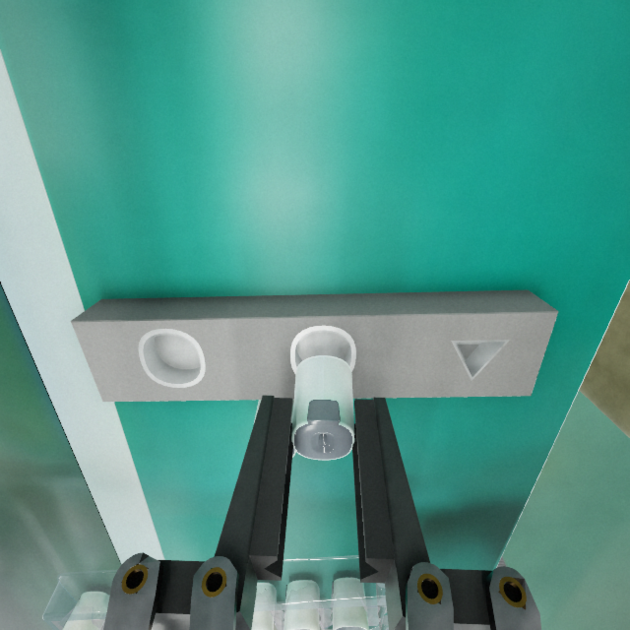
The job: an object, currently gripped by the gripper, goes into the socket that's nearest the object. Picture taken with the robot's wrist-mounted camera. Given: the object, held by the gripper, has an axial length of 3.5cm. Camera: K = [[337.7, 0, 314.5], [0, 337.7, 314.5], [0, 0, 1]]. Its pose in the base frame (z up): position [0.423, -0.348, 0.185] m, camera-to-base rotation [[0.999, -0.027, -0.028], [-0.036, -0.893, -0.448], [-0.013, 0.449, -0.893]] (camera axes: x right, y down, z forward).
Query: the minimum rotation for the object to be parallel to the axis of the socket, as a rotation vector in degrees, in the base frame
[-11, 1, 0]
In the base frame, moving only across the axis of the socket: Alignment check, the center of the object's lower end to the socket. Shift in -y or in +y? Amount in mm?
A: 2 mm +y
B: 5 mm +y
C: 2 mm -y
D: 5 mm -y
B
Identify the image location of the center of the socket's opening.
(323, 357)
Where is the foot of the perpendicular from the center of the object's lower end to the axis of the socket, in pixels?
(323, 368)
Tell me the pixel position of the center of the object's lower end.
(323, 377)
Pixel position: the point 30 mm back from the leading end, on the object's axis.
(323, 431)
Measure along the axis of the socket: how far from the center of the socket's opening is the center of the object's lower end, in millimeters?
10 mm
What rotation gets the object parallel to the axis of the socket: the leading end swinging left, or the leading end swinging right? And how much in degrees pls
left, 1.2°
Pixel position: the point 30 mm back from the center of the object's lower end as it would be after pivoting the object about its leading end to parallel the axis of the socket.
(324, 421)
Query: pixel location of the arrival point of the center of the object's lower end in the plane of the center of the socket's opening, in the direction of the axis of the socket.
(323, 364)
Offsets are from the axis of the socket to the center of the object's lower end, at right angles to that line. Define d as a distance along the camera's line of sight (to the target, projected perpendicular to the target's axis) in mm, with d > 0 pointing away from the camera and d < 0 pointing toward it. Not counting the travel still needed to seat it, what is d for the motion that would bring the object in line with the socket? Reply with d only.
-5
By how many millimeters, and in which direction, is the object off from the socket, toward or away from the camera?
5 mm away from the camera
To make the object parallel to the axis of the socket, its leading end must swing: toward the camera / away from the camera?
away
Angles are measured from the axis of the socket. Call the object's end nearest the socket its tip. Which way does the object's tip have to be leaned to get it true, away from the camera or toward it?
Away
